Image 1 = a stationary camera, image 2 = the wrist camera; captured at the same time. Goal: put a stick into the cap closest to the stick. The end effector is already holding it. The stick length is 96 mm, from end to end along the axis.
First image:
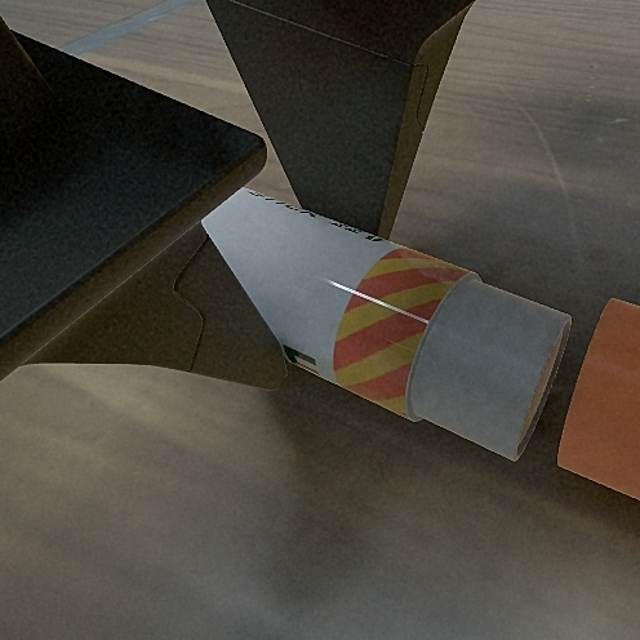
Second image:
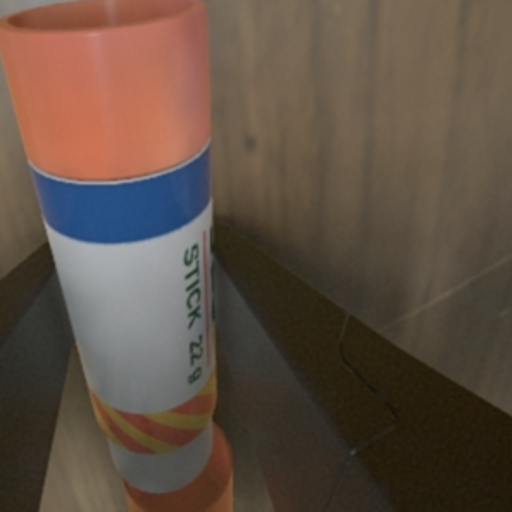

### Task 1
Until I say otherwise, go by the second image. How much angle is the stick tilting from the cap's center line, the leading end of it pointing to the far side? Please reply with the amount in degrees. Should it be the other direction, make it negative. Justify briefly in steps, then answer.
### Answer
If it were straight, the stick would be seen about 35° from end-on
It's seen about 30° from end-on
Its rear end leans 35 - 30 = 5° to the near side, so its leading end points to the far side
=> 5
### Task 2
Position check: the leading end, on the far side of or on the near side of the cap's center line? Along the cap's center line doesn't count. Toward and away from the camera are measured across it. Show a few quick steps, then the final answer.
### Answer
The second image: leading end at (161, 438), cap at (176, 457)
The first image: leading end at (545, 387), cap at (587, 379)
Let g be the gap along the axis, d the offset away from the second image's camera, and s the offset to the right in the second image
s ≈ -3.0 mm
In the second image it looks 4.5 mm out along the axis: 0.54 g + 0.84 d + 0.02 s = 4.5
In the first image it looks 5.9 mm out along the axis: 1.0 g - 0.08 d - 0.05 s = 5.9
Solving: g = 5.9 mm, d = 1.6 mm
=> far side
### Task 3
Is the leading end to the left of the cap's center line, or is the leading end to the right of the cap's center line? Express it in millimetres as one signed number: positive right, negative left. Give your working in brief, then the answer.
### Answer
Leading end at (161, 438), cap at (176, 457)
Gap along the axis ≈ 5.9 mm
Pushed straight in, it lands at (163, 453)
Its miss has a component of 12.2 px left
Scale that way ≈ 4.07 px/mm
Offset = 12.2 / 4.07 = 3.0 mm
=> -3.0
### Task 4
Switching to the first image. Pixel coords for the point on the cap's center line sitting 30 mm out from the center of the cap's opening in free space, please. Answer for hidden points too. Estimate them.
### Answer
(425, 321)
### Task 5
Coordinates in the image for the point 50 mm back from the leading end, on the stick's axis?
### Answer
(299, 283)
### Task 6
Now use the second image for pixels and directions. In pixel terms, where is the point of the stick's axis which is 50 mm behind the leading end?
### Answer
(139, 282)
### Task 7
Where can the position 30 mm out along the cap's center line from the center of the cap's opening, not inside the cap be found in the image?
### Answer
(166, 370)
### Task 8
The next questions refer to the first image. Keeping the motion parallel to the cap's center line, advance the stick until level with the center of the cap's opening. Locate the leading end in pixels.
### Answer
(580, 400)
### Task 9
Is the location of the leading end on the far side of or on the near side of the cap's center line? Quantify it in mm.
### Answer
near side, 0.2 mm
